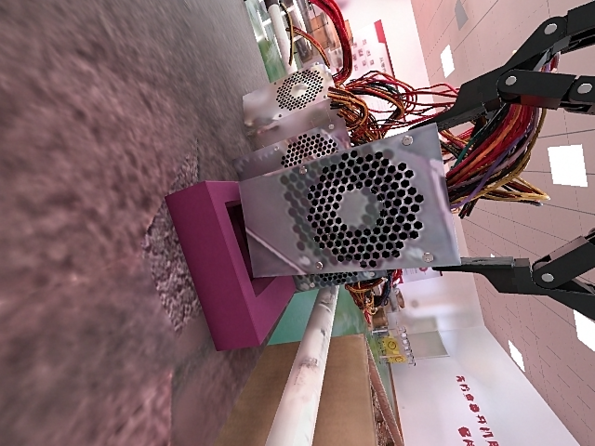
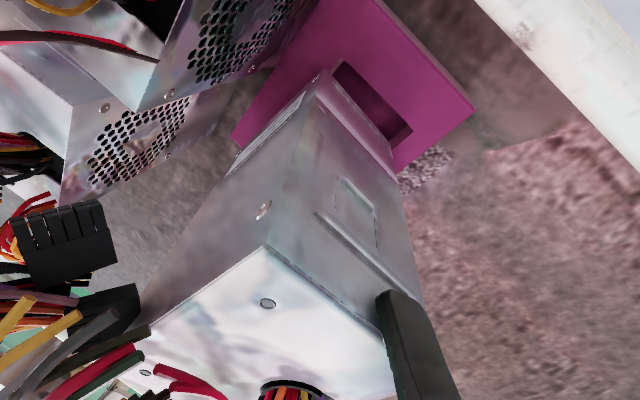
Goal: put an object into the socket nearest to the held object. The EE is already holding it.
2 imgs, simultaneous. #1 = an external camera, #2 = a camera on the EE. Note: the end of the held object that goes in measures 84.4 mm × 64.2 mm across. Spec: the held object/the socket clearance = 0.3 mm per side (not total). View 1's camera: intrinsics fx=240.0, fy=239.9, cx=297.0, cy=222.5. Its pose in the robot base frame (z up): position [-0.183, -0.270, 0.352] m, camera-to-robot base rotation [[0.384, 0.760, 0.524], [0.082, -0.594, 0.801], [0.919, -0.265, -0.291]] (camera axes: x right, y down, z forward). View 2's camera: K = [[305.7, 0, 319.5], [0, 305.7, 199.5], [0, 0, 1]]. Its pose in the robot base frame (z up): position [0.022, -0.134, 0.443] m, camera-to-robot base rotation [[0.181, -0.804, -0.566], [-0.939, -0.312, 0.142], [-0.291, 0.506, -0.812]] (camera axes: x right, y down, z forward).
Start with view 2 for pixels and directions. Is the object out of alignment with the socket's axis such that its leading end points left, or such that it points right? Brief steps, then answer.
Leading end at [311, 146]
50 mm back along its center line: [301, 186]
If it were straight, that would be at [283, 179]
The difference has a component of 17.3 px right
At about 1.71 px/mm, that's 17.3 / 1.71 = 10.1 mm
Its back end leans asin(10.1 / 50) = 12° that way, so its leading end points left
=> left
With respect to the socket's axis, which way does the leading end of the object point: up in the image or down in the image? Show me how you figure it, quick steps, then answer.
Leading end at [311, 146]
50 mm back along its center line: [301, 186]
If it were straight, that would be at [283, 179]
The difference has a component of 5.1 px down in the image
At about 1.59 px/mm, that's 5.1 / 1.59 = 3.2 mm
Its back end leans asin(3.2 / 50) = 4° that way, so its leading end points up in the image
=> up
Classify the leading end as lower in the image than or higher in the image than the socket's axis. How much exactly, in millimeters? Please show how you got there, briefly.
Leading end at [311, 146], socket at [334, 139]
Gap along the axis ≈ 10.8 mm
Pushed straight in, it lands at [316, 141]
Its miss has a component of 3.5 px down in the image
Scale that way ≈ 1.35 px/mm
Offset = 3.5 / 1.35 = 2.6 mm
=> lower, 2.6 mm
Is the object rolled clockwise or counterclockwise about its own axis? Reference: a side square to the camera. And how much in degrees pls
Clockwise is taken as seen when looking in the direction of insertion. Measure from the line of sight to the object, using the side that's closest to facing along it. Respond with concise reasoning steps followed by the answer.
Across its leading end, its midline runs from [277, 112] to [342, 177]
Square to the camera, that would run from [266, 134] to [356, 158]
So it's rolled about 33° clockwise
=> clockwise, 33 degrees
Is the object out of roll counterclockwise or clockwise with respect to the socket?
clockwise
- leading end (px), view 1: [266, 227]
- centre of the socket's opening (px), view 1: [256, 242]
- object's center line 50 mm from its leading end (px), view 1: [312, 218]
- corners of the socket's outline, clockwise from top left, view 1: [224, 201], [257, 197], [281, 271], [256, 298]
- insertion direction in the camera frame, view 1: [-0.92, 0.26, 0.29]
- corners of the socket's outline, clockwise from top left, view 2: [341, 56], [414, 130], [330, 203], [268, 147]
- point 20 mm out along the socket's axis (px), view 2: [327, 150]
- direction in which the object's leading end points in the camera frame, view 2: [0.09, -0.58, 0.81]
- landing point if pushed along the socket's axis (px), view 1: [257, 229]
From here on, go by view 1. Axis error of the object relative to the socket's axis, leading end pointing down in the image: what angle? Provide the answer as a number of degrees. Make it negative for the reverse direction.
-5
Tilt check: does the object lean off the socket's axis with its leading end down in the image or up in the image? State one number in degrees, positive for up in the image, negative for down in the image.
5
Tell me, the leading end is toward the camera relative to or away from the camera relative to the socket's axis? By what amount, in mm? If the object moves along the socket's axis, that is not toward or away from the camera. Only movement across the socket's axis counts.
away, 7.9 mm
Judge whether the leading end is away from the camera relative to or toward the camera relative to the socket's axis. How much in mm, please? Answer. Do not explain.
away, 7.9 mm
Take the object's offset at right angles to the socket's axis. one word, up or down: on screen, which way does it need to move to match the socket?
down
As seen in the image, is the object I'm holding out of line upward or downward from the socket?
upward
